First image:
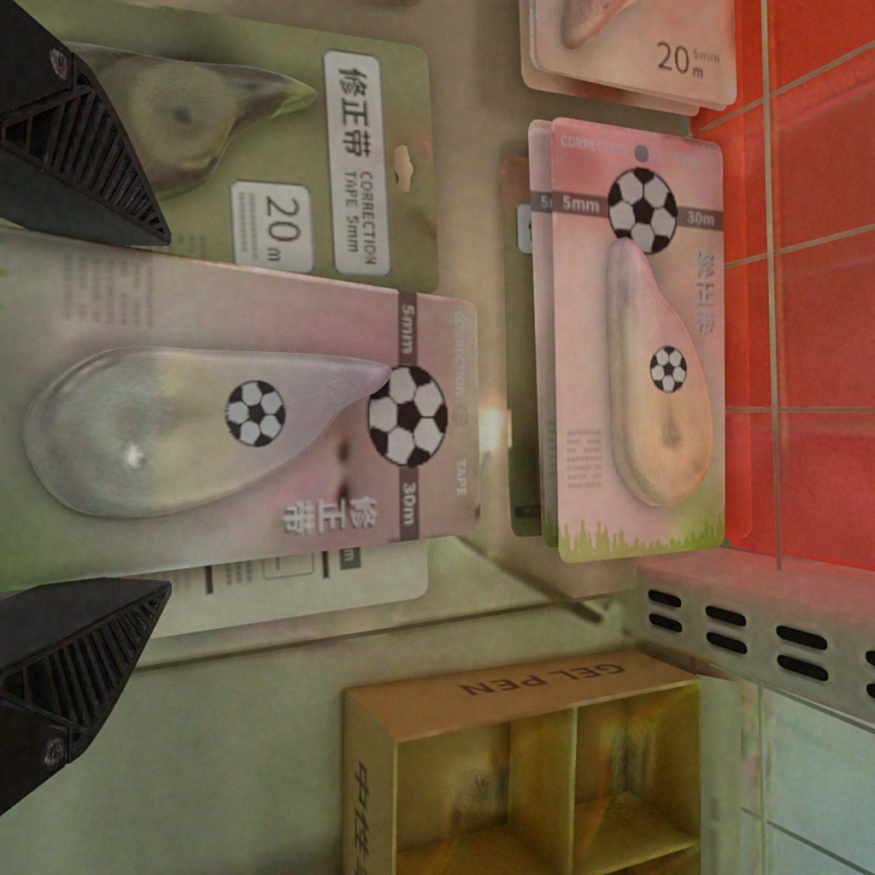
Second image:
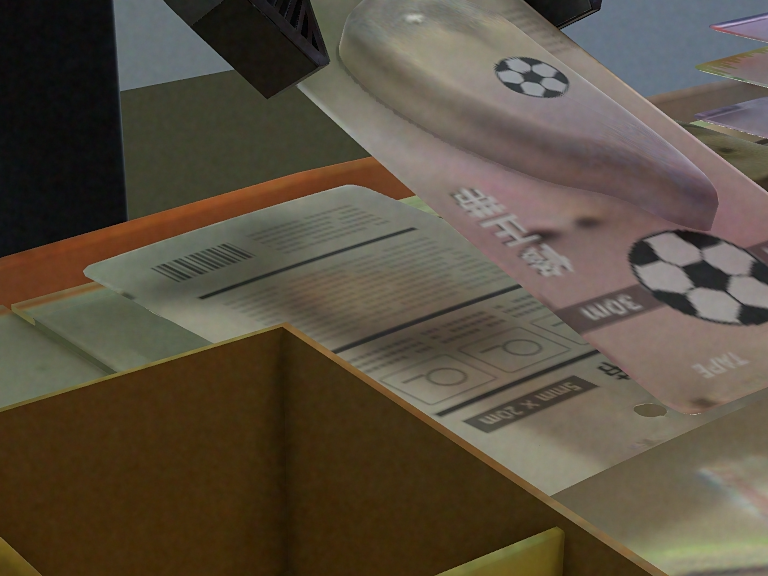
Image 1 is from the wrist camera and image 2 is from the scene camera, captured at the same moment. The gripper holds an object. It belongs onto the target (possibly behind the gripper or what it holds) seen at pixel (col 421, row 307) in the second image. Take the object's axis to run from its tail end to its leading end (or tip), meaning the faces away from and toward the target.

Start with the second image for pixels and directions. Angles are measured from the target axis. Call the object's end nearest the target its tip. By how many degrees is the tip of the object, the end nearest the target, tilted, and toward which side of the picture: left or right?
11° to the left
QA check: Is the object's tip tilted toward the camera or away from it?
The tip is tilted 15° away from the camera.
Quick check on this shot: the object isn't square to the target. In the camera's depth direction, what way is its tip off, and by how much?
Away from the camera, 15°
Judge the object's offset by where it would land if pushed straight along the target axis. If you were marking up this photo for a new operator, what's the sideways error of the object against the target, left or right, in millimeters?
Right, 28.1 mm
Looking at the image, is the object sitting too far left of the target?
No
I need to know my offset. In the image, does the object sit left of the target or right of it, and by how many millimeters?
Right of it, 28.1 mm
